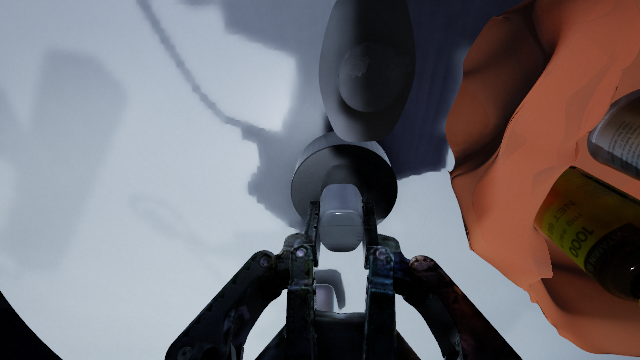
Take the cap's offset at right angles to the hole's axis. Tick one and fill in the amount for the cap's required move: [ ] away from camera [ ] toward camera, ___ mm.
Toward camera, 4 mm

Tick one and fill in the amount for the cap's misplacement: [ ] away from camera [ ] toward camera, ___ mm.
Away from camera, 4 mm

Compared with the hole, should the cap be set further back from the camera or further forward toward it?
Further forward

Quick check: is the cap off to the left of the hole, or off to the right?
It's off to the left.

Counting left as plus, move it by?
-2 mm

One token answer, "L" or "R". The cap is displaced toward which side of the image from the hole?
L

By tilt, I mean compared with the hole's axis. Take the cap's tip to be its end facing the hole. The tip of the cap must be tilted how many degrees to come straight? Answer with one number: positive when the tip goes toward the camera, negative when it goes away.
-17°

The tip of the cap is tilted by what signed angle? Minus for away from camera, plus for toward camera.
+17°
